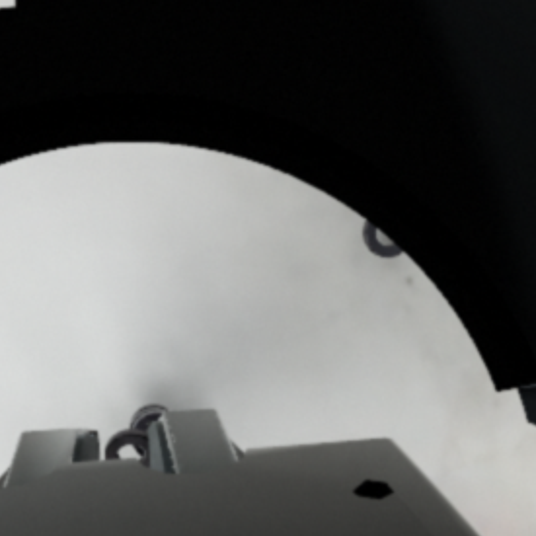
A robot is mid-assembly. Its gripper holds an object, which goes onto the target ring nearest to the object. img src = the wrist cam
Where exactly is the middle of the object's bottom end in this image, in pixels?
(131, 450)

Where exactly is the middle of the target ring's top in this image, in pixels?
(157, 438)

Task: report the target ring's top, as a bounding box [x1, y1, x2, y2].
[131, 413, 183, 461]

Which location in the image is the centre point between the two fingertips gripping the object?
(130, 439)

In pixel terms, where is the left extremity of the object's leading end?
(104, 452)

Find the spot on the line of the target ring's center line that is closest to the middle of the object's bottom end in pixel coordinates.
(158, 443)

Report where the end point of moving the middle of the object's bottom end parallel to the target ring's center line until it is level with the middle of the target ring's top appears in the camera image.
(131, 444)

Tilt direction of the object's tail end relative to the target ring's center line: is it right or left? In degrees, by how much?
Hard to tell from this view: somewhere between 22° left and 6° right. A closer look or another angle would help.

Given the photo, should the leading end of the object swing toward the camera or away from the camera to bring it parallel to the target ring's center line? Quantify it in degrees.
Unclear from this view: somewhere between 3° toward and 25° away. I'd look again from closer, or from another side.

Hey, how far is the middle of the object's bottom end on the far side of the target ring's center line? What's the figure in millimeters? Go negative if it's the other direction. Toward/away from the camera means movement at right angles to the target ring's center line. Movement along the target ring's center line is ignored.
0.8

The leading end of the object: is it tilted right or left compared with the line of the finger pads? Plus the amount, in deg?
Unclear from this view: probably between 24° left and 14° right. A closer look or another angle would help.

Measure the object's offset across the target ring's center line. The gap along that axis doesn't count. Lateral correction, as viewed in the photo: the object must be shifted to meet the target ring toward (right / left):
Right

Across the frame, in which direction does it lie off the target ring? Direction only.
left

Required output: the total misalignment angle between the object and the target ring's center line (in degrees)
15
